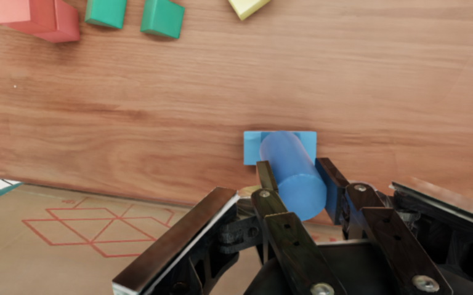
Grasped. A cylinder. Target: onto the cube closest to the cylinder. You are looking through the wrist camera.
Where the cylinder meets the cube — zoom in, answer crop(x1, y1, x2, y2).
crop(210, 90, 360, 240)
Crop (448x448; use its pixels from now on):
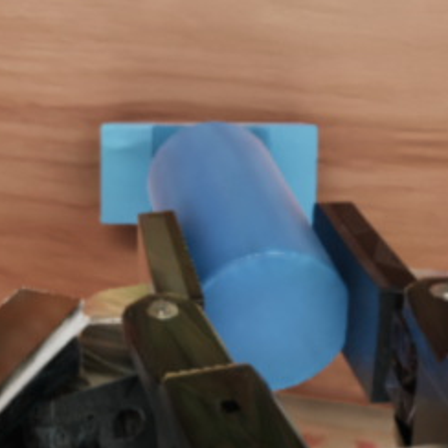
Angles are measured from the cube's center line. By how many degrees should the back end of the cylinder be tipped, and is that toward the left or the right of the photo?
8°, toward the left.
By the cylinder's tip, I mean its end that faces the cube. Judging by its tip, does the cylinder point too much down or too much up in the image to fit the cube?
up
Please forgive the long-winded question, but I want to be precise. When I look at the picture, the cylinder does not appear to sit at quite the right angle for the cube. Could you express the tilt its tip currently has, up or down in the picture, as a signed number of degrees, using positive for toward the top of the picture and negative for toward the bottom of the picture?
+20°
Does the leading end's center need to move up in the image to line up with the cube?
No
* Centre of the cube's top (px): [209, 186]
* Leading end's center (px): [209, 178]
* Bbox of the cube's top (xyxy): [148, 124, 272, 249]
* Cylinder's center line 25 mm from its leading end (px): [229, 228]
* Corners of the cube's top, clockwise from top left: [151, 124], [272, 126], [268, 249], [148, 245]
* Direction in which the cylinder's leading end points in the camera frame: [-0.03, -0.41, 0.91]
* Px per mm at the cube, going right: 4.1
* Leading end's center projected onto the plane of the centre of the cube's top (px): [208, 176]
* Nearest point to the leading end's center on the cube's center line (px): [210, 189]
